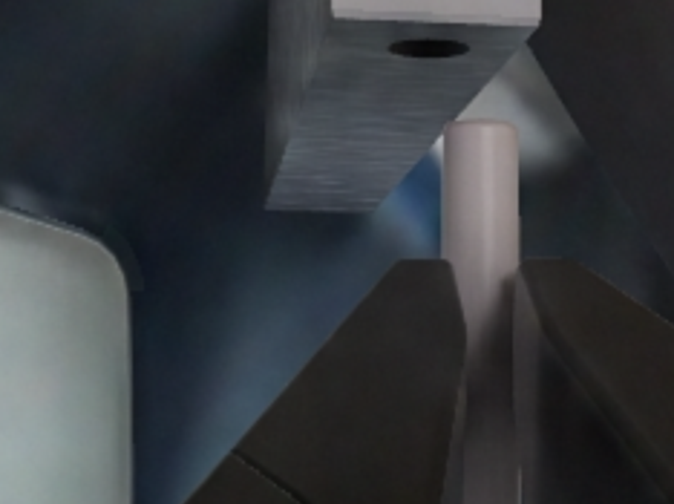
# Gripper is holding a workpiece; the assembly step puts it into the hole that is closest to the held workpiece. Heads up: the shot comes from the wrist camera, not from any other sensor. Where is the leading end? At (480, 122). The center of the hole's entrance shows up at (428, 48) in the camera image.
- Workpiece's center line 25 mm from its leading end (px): (481, 472)
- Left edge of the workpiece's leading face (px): (442, 122)
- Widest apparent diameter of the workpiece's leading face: 74 px
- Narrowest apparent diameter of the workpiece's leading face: 9 px
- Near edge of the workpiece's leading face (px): (480, 117)
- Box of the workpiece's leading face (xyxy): [443, 118, 517, 126]
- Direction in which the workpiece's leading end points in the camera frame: [0.01, -0.98, 0.19]
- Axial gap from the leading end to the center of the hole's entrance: 0.0051 m
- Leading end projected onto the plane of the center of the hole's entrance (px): (479, 55)
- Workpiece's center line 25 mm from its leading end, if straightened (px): (482, 474)

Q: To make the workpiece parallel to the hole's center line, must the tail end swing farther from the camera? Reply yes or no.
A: No

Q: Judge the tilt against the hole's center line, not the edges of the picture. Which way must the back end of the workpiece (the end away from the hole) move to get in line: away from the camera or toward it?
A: Toward it

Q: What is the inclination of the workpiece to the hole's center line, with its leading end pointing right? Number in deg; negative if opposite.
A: 0

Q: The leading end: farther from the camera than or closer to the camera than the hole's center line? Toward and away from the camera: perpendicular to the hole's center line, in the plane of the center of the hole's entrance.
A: Farther

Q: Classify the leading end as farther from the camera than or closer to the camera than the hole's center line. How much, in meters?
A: Farther, 0.0022 m
